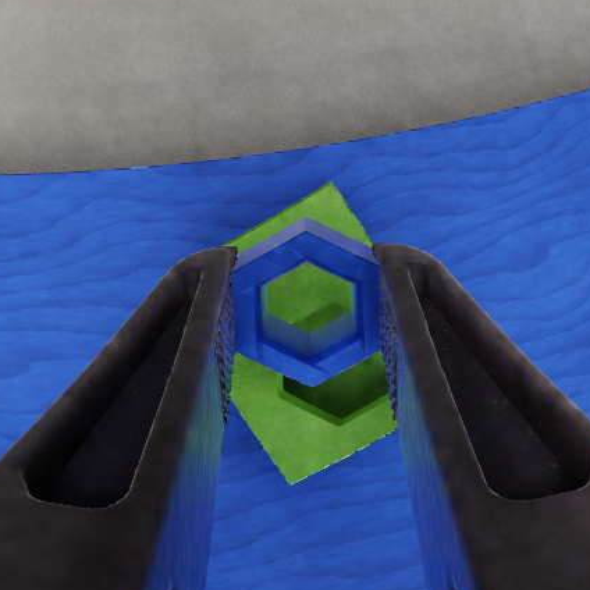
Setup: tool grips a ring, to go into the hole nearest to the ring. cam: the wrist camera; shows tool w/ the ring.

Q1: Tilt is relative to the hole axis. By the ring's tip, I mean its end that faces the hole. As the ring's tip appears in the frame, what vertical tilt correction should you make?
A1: Tip tilted down
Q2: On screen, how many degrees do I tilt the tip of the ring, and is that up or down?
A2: 14°, down
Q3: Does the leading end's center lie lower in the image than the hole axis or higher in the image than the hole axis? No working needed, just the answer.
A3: Higher
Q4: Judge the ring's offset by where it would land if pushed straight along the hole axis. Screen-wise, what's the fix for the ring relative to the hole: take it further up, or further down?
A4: Take it further down on the screen.
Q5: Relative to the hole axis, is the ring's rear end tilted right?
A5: Yes
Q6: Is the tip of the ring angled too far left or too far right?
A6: Too far left
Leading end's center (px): [308, 288]
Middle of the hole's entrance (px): [336, 364]
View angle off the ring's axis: 16°
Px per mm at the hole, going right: 5.5
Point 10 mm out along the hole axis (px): [331, 372]
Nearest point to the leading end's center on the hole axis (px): [321, 391]
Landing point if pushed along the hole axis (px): [325, 283]
